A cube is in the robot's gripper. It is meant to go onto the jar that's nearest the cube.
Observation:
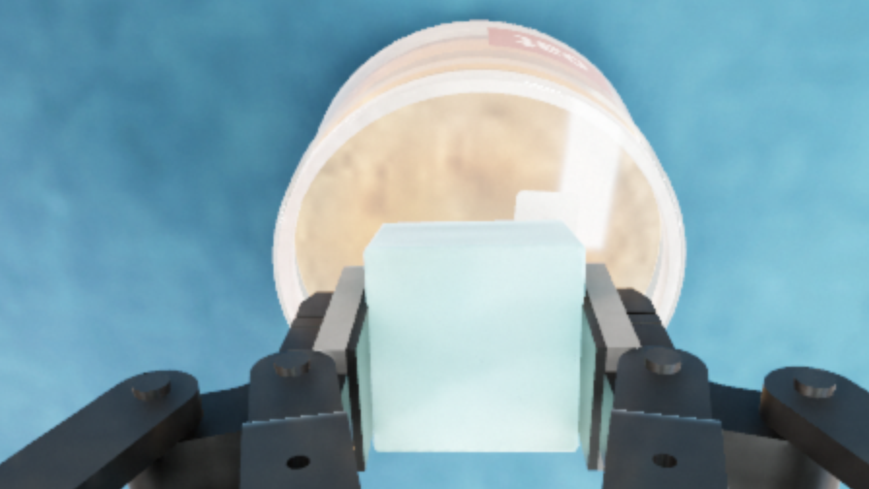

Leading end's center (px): (473, 309)
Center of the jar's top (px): (477, 280)
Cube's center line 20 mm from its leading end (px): (474, 336)
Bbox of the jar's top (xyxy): [274, 75, 684, 437]
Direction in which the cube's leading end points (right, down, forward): [0.04, -0.26, 0.97]
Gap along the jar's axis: 12 mm
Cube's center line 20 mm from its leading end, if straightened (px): (474, 367)
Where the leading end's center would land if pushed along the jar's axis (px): (472, 280)
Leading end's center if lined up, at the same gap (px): (477, 309)
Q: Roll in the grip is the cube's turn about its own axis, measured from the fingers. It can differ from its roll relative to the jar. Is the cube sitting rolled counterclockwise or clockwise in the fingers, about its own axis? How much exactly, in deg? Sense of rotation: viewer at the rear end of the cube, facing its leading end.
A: 0°
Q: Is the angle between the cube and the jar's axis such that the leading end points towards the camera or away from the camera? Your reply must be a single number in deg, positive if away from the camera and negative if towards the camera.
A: 18
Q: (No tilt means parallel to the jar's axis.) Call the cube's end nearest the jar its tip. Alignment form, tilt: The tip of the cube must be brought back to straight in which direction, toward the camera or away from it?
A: The tip must be brought back 18° toward the camera.
